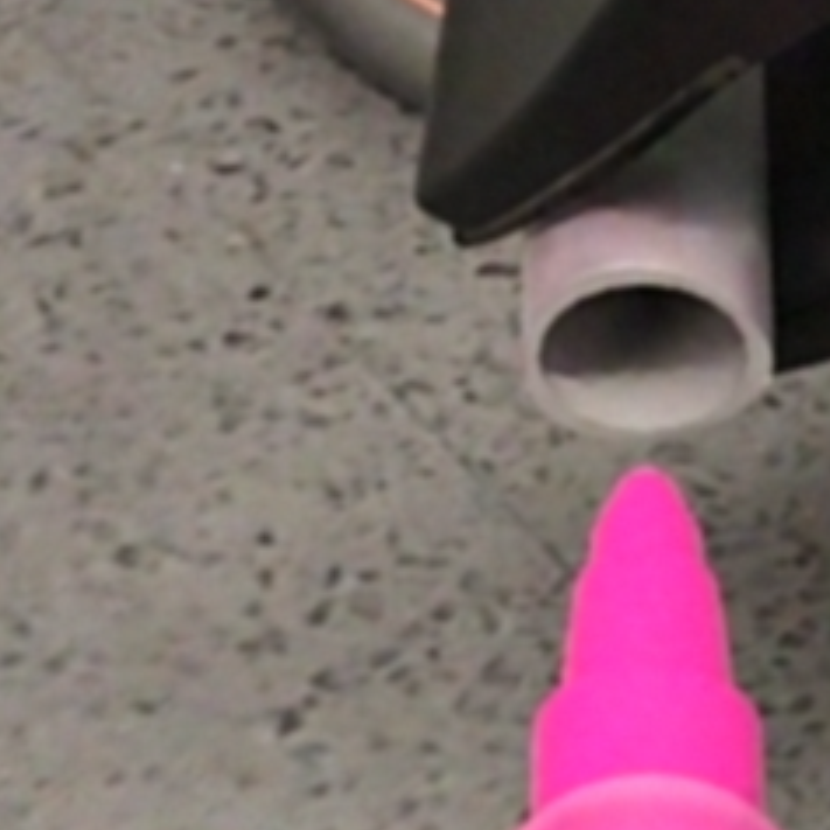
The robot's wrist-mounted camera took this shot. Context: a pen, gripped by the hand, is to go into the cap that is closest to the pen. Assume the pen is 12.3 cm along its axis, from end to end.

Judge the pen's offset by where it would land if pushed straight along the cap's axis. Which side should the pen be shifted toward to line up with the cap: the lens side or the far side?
the far side
